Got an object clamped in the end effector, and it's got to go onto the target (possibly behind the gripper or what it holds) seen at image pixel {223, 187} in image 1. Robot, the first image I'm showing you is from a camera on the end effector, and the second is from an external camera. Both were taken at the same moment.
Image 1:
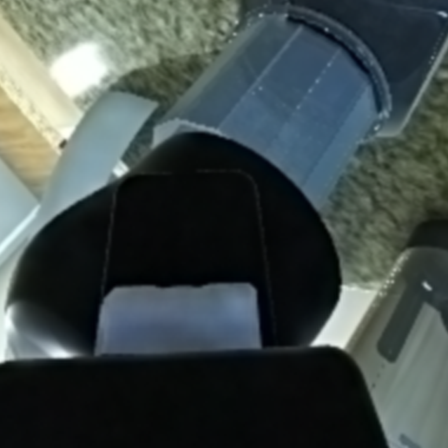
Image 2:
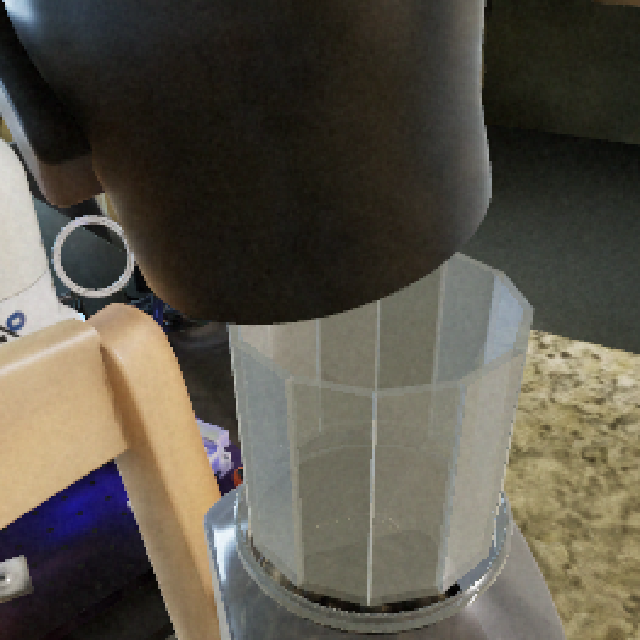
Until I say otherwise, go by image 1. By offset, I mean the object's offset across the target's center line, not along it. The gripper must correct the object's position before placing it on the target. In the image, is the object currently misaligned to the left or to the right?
To the right
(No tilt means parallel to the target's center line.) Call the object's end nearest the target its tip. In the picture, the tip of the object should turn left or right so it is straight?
left
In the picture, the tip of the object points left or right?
right
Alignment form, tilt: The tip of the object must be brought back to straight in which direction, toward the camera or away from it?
The tip must be brought back 13° toward the camera.
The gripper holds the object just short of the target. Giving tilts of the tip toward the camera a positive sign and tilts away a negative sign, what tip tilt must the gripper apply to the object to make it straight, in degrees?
+13°
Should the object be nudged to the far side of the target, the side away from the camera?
Yes
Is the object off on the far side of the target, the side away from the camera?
No
